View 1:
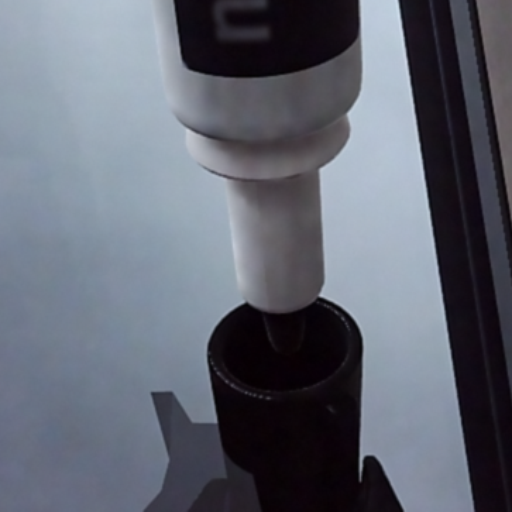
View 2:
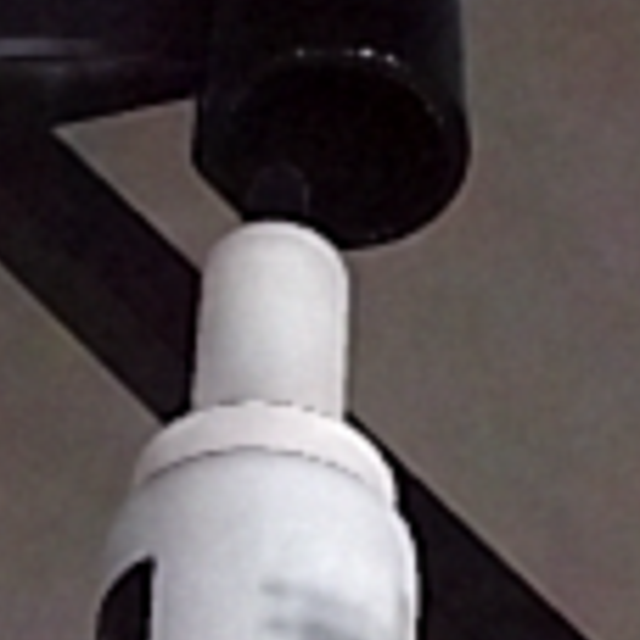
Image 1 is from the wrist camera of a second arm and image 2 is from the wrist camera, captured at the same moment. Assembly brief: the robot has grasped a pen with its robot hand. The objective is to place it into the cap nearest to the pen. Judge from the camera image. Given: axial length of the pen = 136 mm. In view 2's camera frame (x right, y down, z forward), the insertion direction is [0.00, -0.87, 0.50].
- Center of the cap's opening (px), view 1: x=285, y=342
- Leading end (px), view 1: x=287, y=351
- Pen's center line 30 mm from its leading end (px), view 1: x=261, y=51
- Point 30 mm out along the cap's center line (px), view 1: x=268, y=51
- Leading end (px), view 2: x=279, y=171
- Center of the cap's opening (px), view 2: x=335, y=154
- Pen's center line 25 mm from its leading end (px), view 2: x=262, y=527
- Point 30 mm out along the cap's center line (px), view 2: x=320, y=595
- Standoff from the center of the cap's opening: 1.6 mm
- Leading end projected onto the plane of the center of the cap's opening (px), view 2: x=280, y=149
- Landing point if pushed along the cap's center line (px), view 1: x=288, y=364
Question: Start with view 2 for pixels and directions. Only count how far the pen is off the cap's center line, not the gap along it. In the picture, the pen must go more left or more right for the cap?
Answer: More right
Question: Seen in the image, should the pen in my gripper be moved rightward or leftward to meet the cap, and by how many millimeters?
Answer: Rightward, 2.9 mm
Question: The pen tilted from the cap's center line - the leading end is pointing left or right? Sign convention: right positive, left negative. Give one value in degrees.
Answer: 0
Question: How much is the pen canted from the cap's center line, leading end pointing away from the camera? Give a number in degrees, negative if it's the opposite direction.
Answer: 1
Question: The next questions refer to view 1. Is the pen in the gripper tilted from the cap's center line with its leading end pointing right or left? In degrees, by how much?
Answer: Right, 1°
